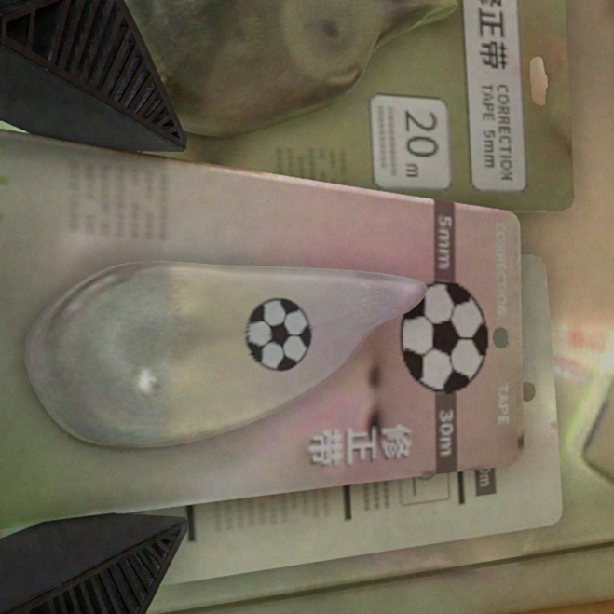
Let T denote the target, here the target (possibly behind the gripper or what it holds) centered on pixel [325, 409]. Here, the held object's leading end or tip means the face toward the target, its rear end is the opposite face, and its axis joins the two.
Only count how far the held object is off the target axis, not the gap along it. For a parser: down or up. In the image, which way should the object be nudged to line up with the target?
down
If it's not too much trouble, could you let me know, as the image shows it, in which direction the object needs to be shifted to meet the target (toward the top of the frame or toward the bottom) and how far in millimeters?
Toward the bottom of the frame, 22 mm
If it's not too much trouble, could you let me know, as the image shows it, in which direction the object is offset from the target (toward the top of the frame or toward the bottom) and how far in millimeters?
Toward the top of the frame, 22 mm
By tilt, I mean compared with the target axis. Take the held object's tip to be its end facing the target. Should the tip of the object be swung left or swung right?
It should be swung right.
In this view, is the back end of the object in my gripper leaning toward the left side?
No
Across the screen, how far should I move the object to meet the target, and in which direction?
18 mm to the right
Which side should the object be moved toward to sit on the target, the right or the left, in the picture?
right
